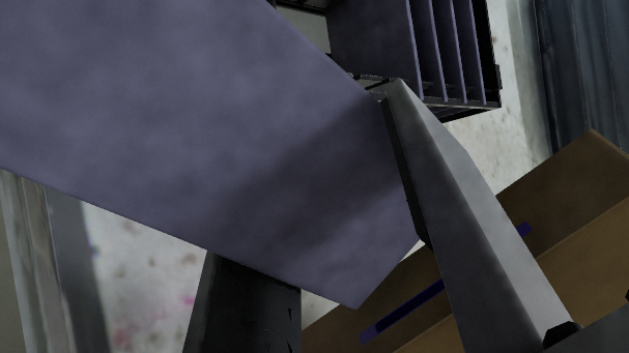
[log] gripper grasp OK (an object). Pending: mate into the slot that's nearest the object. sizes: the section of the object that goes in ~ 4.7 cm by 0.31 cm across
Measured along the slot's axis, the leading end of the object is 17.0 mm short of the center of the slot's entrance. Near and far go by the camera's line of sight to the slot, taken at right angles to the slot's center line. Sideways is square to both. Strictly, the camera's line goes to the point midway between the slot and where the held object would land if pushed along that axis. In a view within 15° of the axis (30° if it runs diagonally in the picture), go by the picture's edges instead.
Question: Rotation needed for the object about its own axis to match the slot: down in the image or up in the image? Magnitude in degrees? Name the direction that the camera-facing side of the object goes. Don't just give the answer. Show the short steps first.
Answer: Across its leading end, its midline runs from [355, 307] to [468, 182]
Matched to the slot, that would run from [350, 298] to [475, 191]
So it's rolled about 9° up in the image
=> Down, 9 degrees

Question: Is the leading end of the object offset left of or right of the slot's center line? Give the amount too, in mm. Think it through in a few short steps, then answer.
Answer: Leading end at [410, 247], slot at [441, 284]
Gap along the axis ≈ 17.0 mm
Pushed straight in, it lands at [442, 282]
Its miss has a component of 1.9 px right
Scale that way ≈ 3.45 px/mm
Offset = 1.9 / 3.45 = 0.6 mm
=> Right, 0.6 mm

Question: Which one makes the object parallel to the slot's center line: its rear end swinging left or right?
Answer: Right

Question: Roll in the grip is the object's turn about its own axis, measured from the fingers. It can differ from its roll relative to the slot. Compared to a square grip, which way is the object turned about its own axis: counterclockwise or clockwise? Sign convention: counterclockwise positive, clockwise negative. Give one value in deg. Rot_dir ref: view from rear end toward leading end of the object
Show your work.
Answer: Across its leading end, its midline runs from [355, 307] to [468, 182]
Square in the fingers, that would run from [348, 291] to [479, 197]
So it's rolled about 15° counterclockwise
=> 15

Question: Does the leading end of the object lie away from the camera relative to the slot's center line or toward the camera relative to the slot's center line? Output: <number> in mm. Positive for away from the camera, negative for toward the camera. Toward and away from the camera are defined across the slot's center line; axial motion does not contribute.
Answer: 0.6

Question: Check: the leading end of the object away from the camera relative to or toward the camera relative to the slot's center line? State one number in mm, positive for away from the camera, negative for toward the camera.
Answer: 0.6

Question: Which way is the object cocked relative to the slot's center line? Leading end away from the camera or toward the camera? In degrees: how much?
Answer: Away, 14 degrees

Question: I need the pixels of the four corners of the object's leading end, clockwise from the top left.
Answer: [465, 180], [471, 185], [357, 311], [353, 304]

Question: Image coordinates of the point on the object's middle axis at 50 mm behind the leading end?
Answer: [273, 163]

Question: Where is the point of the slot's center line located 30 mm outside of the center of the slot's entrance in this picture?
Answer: [382, 219]

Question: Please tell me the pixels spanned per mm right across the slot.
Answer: 3.5

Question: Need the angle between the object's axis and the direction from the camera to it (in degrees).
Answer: 41 degrees

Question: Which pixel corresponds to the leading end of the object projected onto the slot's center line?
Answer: [409, 249]
